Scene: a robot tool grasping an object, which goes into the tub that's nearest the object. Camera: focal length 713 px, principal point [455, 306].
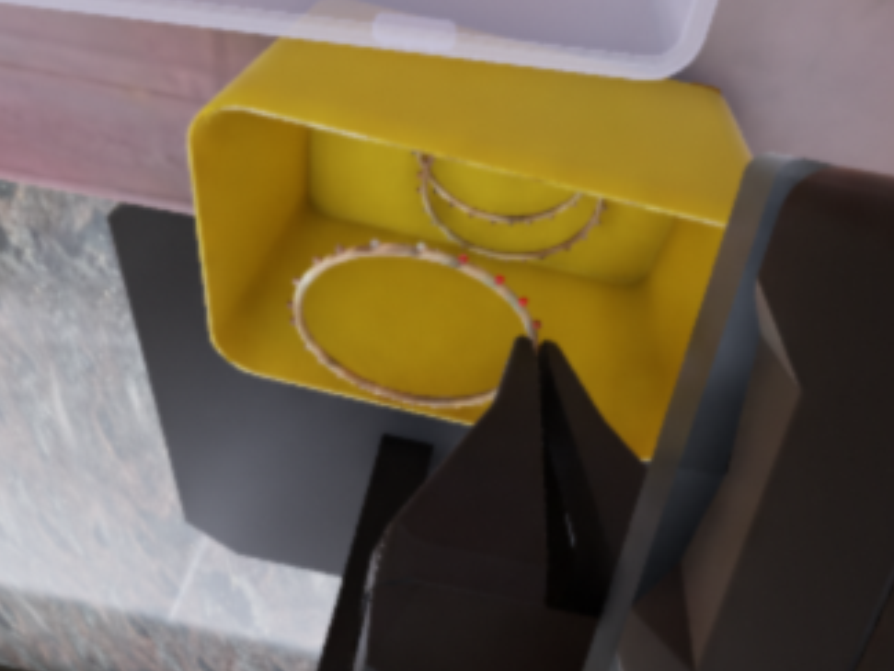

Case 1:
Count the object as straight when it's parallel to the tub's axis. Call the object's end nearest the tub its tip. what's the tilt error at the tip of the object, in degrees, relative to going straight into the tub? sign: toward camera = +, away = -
+5°
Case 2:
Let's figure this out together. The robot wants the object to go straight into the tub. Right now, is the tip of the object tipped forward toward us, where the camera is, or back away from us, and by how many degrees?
Forward toward us, 5 degrees.
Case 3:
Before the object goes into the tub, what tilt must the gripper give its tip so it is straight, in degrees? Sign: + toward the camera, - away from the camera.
-5°
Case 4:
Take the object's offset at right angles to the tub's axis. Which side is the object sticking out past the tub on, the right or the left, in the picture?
left
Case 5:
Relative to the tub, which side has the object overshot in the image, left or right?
Left
